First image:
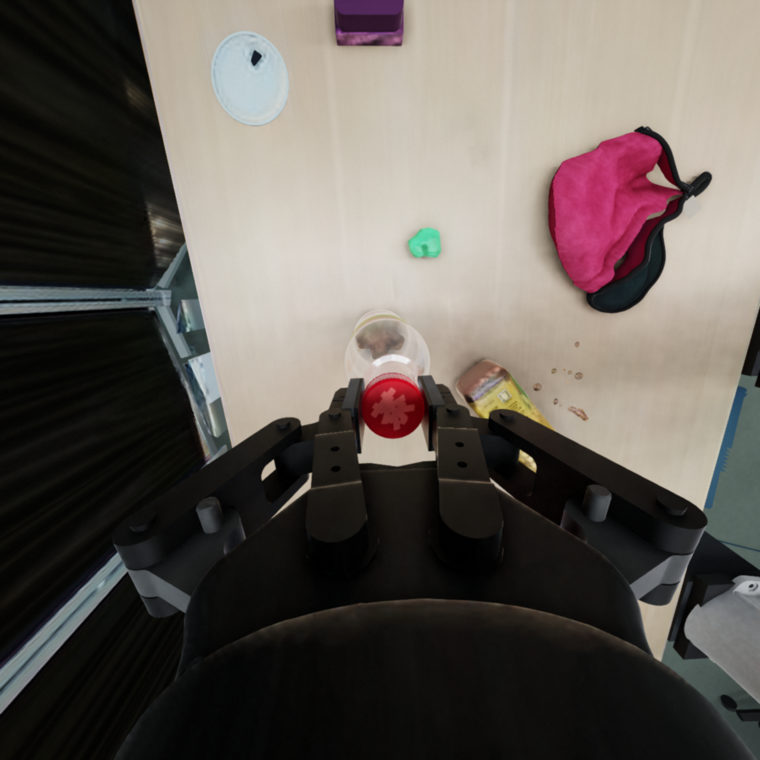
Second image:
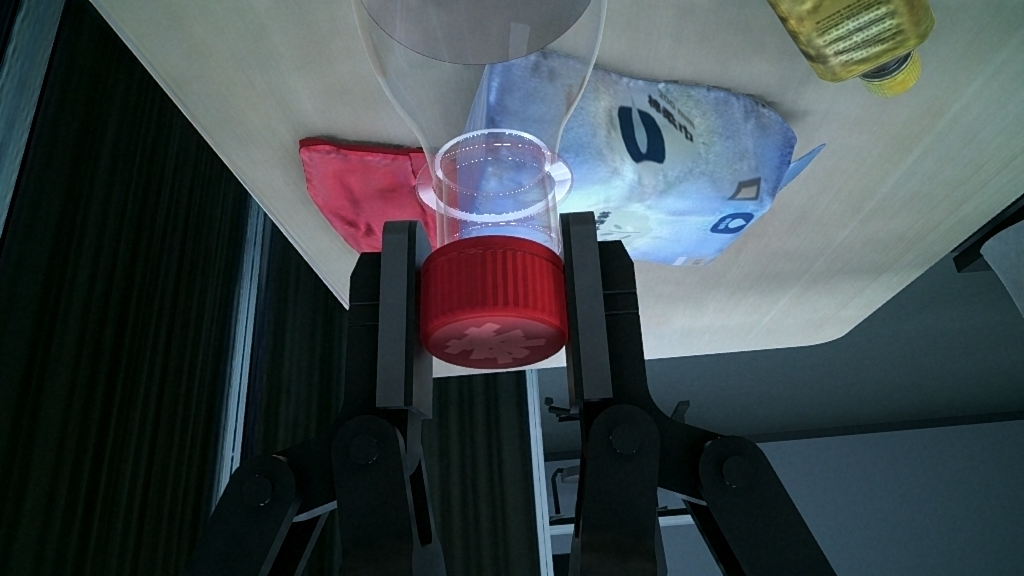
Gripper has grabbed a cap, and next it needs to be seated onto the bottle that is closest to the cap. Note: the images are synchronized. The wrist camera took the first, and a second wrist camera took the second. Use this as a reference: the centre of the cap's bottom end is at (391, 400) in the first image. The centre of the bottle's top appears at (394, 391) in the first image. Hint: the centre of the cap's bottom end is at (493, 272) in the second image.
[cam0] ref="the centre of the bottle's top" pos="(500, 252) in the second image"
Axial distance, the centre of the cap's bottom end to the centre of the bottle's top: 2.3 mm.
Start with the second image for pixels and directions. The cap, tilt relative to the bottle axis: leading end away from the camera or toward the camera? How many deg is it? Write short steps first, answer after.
If it were straight, the cap would be seen about 66° from end-on
It's seen about 61° from end-on
Its back end leans 66 - 61 = 5° toward the camera, so its leading end points away from the camera
=> away, 5°

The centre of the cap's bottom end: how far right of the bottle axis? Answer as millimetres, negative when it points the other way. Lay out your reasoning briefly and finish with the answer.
Leading end at (493, 272), bottle at (500, 252)
Gap along the axis ≈ 2.3 mm
Pushed straight on, it lands at (492, 262)
Its miss has a component of 8.2 px left
Scale that way ≈ 4.91 px/mm
Offset = 8.2 / 4.91 = 1.7 mm
=> -1.7

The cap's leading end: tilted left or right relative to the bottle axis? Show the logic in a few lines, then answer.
Leading end at (493, 272)
10 mm back along its center line: (493, 316)
If it were straight, that would be at (496, 318)
The difference has a component of 2.0 px left
At about 5.03 px/mm, that's 2.0 / 5.03 = 0.4 mm
Its back end leans asin(0.4 / 10) = 2° that way, so its leading end points right
=> right

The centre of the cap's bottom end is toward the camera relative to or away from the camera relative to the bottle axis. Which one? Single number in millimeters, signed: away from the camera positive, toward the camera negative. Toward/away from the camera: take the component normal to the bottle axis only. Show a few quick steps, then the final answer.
The second image: leading end at (493, 272), bottle at (500, 252)
The first image: leading end at (391, 400), bottle at (394, 391)
Let g be the gap along the axis, d the offset away from the second image's camera, and s the offset to the right in the second image
s ≈ -1.7 mm
In the second image it looks 4.0 mm out along the axis: 0.9 g + 0.44 d = 4.0
In the first image it looks 4.3 mm out along the axis: 0.32 g + 0.92 d + 0.21 s = 4.3
Solving: g = 2.4 mm, d = 4.2 mm
=> +4.2
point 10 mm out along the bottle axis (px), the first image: (396, 397)
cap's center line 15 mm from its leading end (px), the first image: (392, 409)
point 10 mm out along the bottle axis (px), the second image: (503, 299)
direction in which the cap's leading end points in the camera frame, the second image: [-0.03, -0.88, 0.47]
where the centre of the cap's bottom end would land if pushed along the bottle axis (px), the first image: (391, 399)

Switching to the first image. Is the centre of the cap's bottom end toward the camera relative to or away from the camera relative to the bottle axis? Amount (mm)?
away, 3.9 mm

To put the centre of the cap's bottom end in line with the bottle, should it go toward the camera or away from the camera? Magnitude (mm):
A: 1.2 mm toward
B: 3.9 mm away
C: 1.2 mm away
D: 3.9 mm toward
D
